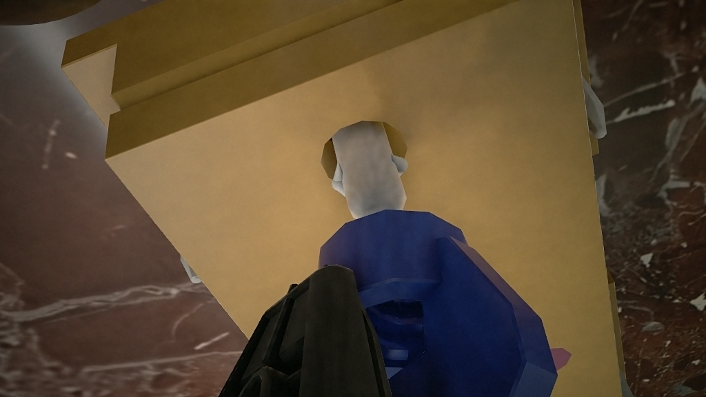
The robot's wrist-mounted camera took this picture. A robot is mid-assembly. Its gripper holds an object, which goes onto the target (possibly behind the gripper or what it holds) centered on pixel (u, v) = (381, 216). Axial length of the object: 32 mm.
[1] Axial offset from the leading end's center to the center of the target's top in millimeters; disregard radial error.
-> 12.1 mm
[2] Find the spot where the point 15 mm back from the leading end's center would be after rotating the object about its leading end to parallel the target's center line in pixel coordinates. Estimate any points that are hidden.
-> [418, 352]
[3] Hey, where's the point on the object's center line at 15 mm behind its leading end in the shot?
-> [404, 353]
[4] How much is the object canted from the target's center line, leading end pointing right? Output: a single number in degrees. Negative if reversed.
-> 7
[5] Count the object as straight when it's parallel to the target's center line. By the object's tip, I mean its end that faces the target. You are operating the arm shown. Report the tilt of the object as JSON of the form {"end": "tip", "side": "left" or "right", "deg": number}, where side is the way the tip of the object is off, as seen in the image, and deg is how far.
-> {"end": "tip", "side": "right", "deg": 7}
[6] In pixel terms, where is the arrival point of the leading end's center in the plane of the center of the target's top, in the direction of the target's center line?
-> [377, 202]
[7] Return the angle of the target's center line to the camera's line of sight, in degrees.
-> 46°
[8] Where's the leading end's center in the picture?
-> [394, 262]
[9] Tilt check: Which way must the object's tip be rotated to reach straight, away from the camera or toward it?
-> The tip must be rotated 2° toward the camera.
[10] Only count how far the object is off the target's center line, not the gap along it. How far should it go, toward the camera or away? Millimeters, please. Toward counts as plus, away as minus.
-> -3.0 mm
